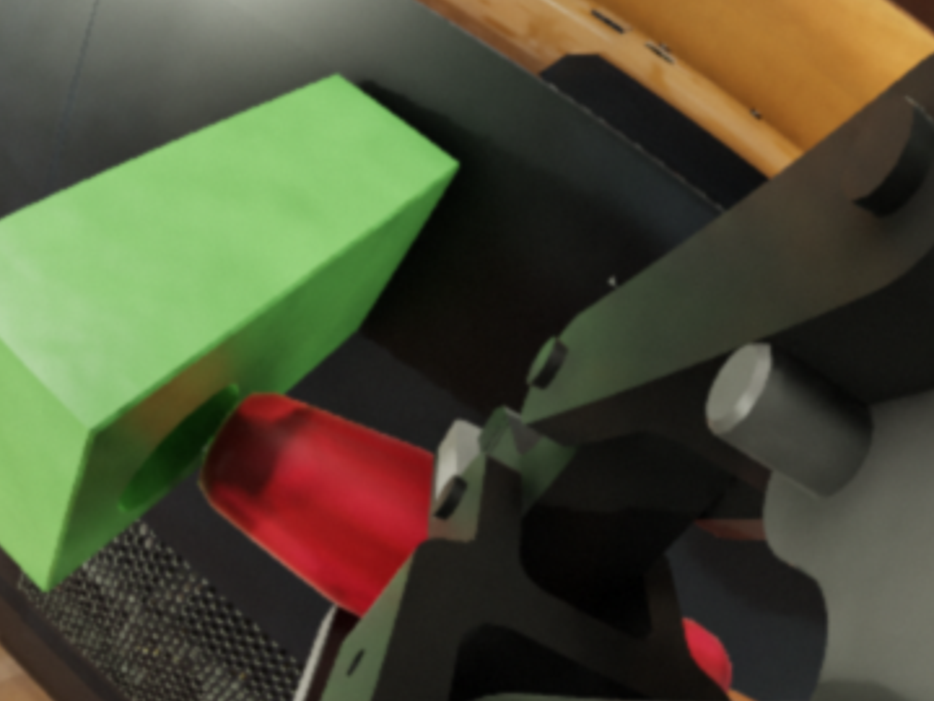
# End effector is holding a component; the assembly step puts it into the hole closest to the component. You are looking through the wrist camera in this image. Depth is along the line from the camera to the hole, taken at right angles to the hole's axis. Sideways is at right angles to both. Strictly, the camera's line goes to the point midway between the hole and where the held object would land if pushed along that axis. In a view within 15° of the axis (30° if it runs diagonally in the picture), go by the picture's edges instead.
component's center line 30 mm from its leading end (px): (378, 527)
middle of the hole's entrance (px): (180, 449)
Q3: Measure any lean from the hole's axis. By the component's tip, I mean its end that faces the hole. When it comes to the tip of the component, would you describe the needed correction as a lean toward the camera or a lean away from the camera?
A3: Away
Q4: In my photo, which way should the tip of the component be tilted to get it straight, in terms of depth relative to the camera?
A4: Away from the camera
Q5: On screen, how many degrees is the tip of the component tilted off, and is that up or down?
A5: 12°, down
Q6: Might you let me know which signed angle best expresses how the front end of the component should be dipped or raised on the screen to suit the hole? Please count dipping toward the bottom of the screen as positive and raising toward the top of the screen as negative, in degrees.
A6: -12°
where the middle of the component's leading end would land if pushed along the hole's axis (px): (204, 421)
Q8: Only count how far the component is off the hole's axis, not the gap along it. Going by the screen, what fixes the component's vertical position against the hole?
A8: Bring it lower
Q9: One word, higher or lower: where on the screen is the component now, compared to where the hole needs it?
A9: higher
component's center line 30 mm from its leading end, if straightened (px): (358, 558)
